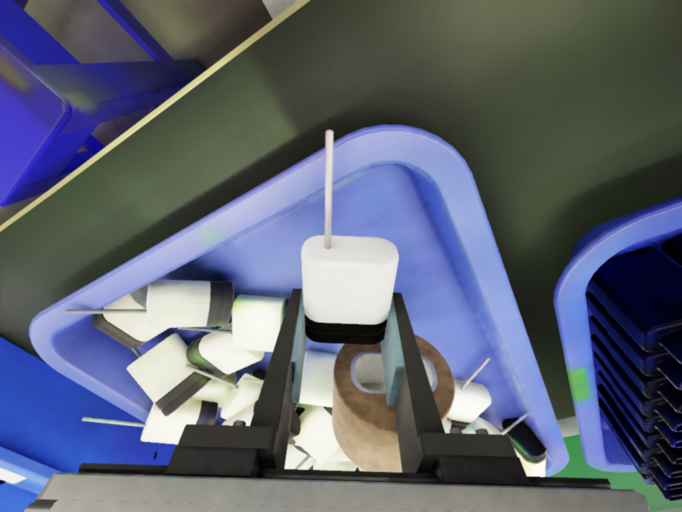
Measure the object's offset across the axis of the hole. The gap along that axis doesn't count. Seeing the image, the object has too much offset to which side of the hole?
The left
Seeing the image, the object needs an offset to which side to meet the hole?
The right
